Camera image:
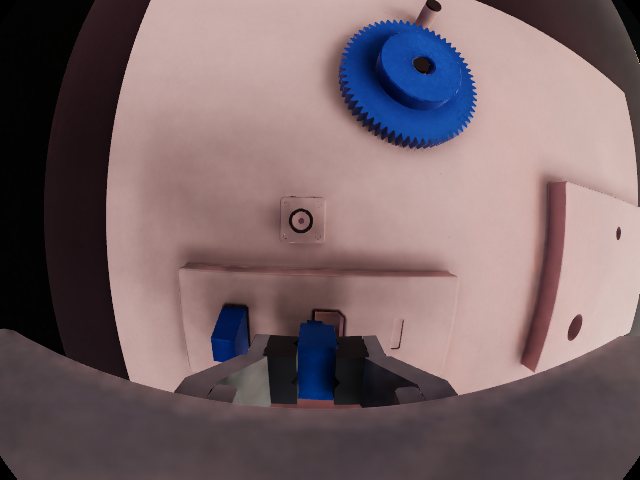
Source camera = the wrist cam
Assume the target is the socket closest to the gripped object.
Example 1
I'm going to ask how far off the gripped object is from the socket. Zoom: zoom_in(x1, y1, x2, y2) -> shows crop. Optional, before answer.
zoom_in(240, 280, 370, 410)
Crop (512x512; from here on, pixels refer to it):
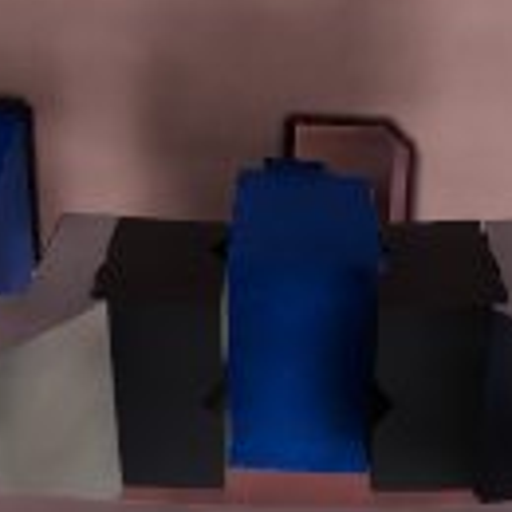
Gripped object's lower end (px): (298, 233)
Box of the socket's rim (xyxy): [291, 125, 408, 300]
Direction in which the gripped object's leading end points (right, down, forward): [-0.01, -0.11, 0.99]
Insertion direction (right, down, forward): [-0.02, -0.10, 0.99]
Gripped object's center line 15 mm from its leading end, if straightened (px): (299, 308)
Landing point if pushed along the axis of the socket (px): (298, 232)
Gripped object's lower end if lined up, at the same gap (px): (349, 217)
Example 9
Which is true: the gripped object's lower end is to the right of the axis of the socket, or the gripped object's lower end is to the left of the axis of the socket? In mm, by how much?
5.1 mm left
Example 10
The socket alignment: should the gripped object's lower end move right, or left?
Right
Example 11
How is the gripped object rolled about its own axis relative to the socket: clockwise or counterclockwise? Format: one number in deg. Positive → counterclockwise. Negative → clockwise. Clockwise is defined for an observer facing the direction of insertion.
-2
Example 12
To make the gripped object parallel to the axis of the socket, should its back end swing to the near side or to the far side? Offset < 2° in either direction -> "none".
none
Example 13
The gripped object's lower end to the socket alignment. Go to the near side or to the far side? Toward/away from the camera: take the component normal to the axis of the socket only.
Near side
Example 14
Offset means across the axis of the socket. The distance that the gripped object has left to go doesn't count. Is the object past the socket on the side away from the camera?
Yes
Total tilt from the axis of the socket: 1°
